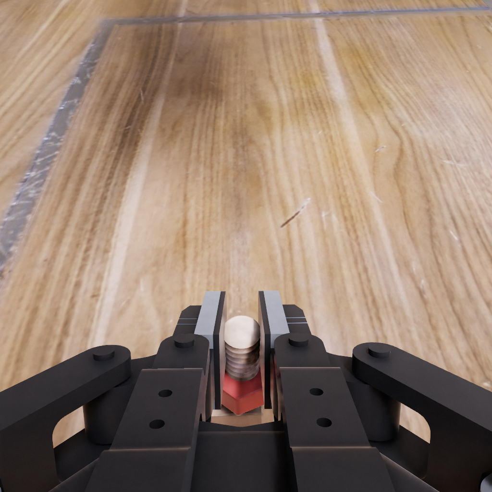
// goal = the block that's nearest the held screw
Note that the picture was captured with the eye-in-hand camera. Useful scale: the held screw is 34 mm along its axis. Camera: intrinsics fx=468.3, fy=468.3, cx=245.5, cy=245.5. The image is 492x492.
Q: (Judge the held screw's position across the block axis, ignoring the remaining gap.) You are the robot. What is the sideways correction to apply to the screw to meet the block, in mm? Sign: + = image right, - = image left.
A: -7.2 mm

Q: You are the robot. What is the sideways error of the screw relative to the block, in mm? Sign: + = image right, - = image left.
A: +7.2 mm

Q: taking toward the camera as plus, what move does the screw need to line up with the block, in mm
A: -5.4 mm

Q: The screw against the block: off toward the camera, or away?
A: toward the camera
